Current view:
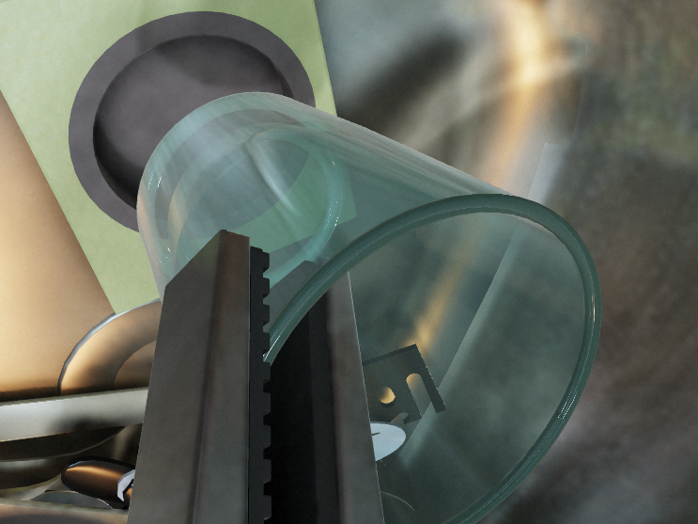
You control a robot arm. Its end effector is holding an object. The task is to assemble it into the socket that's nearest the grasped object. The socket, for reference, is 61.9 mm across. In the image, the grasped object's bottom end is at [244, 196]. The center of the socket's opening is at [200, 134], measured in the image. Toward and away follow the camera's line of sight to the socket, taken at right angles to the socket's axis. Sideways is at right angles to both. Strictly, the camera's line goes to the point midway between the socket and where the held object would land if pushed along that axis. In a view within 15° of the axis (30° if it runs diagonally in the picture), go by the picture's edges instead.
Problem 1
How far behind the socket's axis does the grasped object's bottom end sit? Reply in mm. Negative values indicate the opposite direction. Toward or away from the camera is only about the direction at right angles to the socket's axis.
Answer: +3.8
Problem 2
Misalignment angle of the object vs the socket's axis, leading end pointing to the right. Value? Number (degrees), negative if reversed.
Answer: -7
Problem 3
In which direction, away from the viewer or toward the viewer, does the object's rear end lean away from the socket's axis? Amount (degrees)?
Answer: toward, 5°
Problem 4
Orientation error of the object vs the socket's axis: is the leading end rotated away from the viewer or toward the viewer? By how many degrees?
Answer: away, 5°
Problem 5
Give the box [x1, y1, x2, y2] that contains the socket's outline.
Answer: [92, 34, 296, 222]
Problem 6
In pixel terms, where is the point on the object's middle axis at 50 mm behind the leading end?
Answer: [326, 283]
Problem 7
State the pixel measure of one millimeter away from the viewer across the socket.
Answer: 3.0
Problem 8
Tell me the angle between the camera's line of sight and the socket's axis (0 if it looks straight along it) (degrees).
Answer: 29°
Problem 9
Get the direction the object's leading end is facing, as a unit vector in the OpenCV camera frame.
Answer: [-0.46, -0.38, 0.80]
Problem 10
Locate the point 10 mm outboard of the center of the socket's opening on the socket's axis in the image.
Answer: [208, 149]
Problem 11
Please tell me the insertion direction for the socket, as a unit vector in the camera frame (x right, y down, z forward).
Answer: [-0.39, -0.50, 0.77]
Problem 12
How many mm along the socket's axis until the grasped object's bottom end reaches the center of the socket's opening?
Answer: 34.4 mm
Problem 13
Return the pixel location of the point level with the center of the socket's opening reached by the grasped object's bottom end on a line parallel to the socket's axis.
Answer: [212, 141]
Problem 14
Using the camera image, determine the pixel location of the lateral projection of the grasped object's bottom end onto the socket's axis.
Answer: [231, 190]
